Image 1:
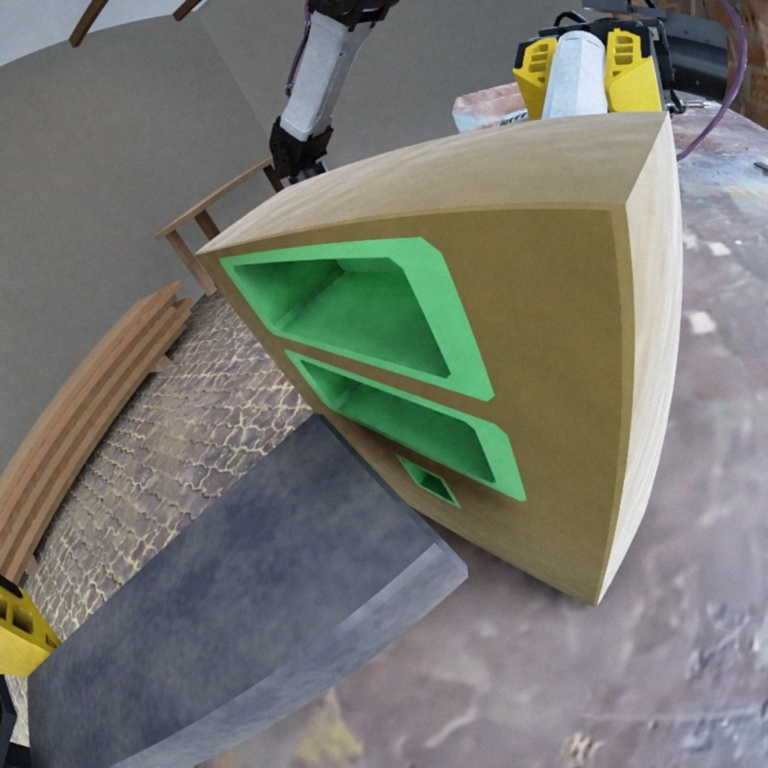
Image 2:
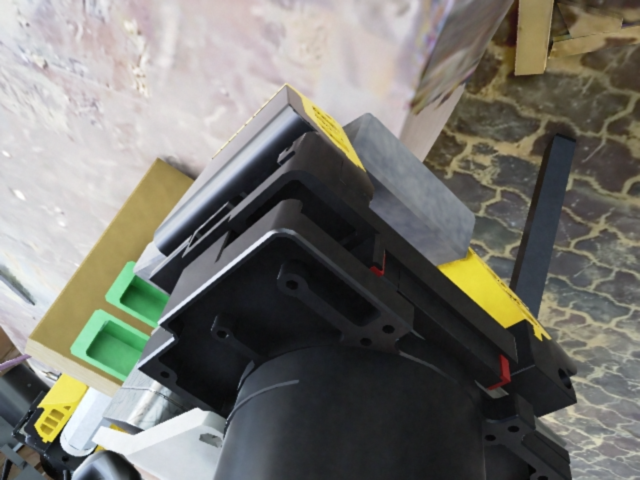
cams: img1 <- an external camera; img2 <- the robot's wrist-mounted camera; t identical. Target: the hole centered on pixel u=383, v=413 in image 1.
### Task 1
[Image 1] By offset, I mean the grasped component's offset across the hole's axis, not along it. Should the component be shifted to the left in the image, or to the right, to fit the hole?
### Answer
It should be shifted to the left.

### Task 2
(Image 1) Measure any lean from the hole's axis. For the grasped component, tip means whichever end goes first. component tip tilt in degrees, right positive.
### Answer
7

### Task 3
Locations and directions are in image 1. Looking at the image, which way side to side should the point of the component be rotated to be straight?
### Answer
Left

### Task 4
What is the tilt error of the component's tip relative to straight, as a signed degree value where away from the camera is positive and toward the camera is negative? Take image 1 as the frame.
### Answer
-9°

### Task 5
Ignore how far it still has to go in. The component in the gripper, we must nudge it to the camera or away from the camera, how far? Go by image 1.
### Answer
To the camera, 4.9 mm.
